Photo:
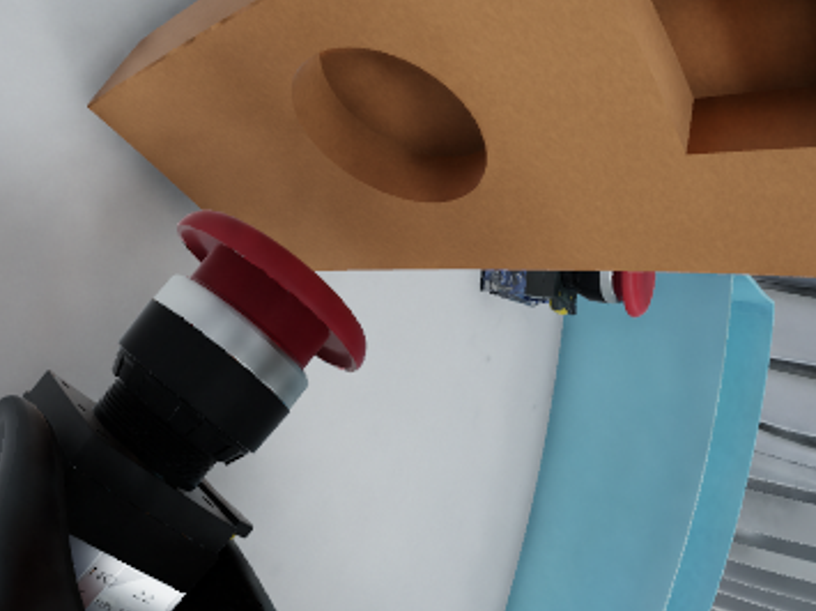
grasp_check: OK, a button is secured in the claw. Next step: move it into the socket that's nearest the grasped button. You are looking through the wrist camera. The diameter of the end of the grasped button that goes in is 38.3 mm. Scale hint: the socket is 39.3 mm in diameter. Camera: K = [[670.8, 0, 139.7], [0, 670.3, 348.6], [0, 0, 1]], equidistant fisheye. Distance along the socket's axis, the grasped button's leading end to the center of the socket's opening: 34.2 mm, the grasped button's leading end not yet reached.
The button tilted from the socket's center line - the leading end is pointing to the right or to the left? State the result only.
right

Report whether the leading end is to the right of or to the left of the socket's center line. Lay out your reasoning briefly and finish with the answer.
Leading end at (287, 273), socket at (386, 131)
Gap along the axis ≈ 34.2 mm
Pushed straight in, it lands at (369, 130)
Its miss has a component of 14.4 px to the left
Scale that way ≈ 5.4 px/mm
Offset = 14.4 / 5.4 = 2.7 mm
Answer: left

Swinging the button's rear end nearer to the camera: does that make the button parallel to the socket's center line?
yes

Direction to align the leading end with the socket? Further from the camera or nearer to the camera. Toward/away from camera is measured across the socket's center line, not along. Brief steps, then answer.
Leading end at (287, 273), socket at (386, 131)
Gap along the axis ≈ 34.2 mm
Pushed straight in, it lands at (369, 130)
Its miss has a component of 7.8 px further from the camera
Scale that way ≈ 3.17 px/mm
Offset = 7.8 / 3.17 = 2.5 mm
Answer: nearer

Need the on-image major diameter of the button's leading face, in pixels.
210

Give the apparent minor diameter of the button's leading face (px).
46

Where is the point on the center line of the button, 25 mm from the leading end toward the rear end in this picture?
(192, 390)

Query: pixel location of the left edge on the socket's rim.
(292, 79)

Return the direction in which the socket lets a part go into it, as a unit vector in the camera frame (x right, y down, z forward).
[0.54, -0.82, 0.19]

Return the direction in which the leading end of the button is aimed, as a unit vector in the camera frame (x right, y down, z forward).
[0.63, -0.77, -0.01]

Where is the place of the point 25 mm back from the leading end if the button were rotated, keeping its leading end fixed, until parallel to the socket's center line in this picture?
(210, 400)

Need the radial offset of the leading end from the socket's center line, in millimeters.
3.6
